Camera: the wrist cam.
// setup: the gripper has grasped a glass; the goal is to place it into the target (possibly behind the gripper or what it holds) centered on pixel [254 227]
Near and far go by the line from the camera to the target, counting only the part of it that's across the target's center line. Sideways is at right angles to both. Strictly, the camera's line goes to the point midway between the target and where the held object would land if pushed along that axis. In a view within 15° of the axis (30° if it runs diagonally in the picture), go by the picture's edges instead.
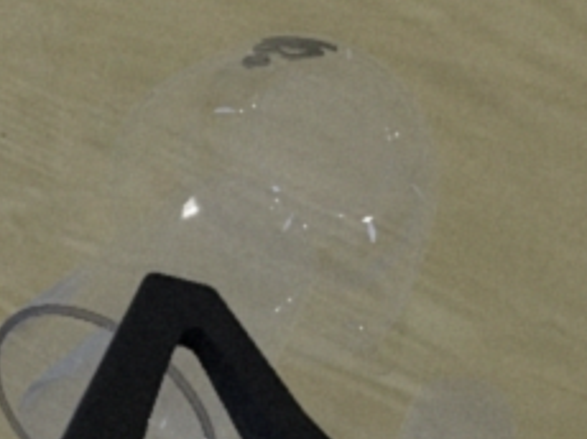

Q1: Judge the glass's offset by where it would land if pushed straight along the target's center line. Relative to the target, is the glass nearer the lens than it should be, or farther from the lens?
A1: Farther
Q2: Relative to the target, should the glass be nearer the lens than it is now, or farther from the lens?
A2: Nearer
